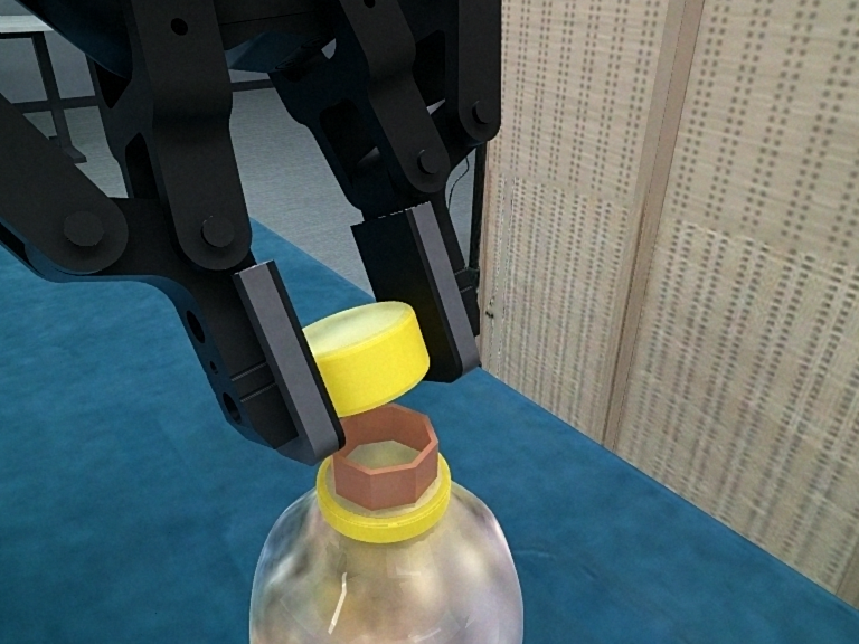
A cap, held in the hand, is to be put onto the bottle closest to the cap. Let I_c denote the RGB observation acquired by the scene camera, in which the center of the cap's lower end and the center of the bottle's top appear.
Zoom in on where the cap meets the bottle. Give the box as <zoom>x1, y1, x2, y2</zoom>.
<zoom>220, 230, 500, 510</zoom>
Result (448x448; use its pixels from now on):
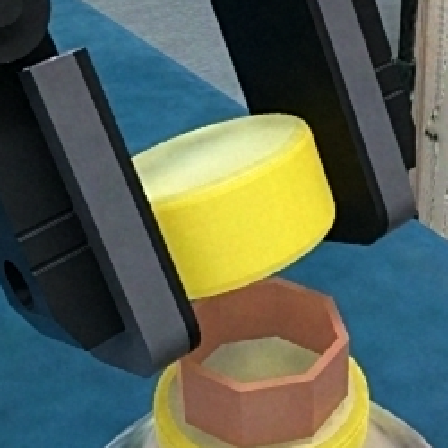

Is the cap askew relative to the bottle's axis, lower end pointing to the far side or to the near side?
Near side

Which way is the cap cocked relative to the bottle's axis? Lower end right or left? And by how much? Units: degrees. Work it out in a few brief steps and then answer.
Lower end at (231, 248)
10 mm back along its center line: (207, 180)
If it were straight, that would be at (229, 184)
The difference has a component of 22.1 px left
At about 7.85 px/mm, that's 22.1 / 7.85 = 2.8 mm
Its tail end leans asin(2.8 / 10) = 16° that way, so its lower end points right
=> Right, 16°

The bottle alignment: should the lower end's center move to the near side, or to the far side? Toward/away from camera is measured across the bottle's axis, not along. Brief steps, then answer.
Lower end at (231, 248), bottle at (260, 329)
Gap along the axis ≈ 10.8 mm
Pushed straight on, it lands at (234, 313)
Its miss has a component of 16.9 px to the far side
Scale that way ≈ 4.68 px/mm
Offset = 16.9 / 4.68 = 3.6 mm
=> Near side

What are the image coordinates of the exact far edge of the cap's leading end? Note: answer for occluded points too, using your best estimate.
(238, 210)

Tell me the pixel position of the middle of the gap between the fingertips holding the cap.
(238, 240)

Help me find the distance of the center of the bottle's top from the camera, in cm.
14.1 cm

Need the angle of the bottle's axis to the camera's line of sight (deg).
51°

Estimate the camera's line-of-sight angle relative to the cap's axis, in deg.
70°

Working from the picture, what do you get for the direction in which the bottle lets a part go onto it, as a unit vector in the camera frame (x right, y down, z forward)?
[-0.01, 0.87, 0.49]

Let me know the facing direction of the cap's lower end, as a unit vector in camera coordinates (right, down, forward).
[0.29, 0.91, 0.29]

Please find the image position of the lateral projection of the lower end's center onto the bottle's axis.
(258, 263)
